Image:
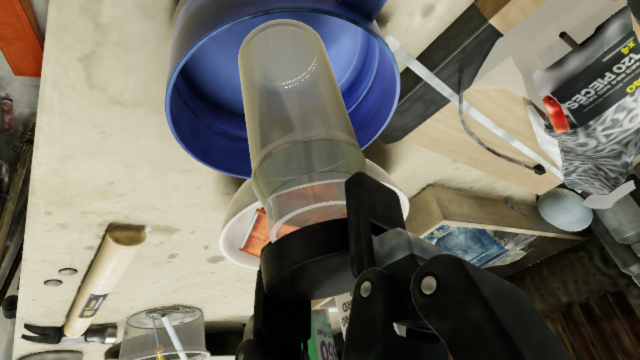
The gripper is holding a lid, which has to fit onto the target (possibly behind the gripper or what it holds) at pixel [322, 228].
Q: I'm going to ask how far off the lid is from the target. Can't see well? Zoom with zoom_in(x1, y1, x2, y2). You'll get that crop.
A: zoom_in(220, 120, 450, 350)
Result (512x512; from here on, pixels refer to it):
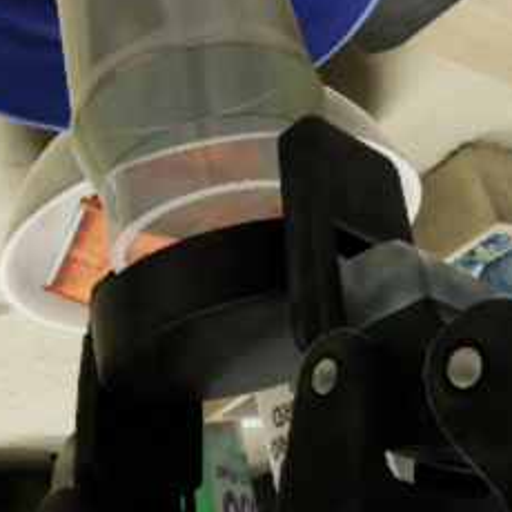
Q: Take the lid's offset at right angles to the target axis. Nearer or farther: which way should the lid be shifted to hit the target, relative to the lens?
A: Nearer
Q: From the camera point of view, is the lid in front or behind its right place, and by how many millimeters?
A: Behind, 1.8 mm
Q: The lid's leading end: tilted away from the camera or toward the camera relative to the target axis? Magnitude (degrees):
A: Toward, 1 degree
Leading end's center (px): (238, 288)
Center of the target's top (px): (227, 242)
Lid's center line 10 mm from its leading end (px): (252, 345)
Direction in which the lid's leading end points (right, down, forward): [-0.21, -0.82, 0.52]
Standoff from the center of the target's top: 7.9 mm
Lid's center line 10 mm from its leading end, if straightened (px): (251, 345)
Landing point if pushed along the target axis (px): (228, 246)
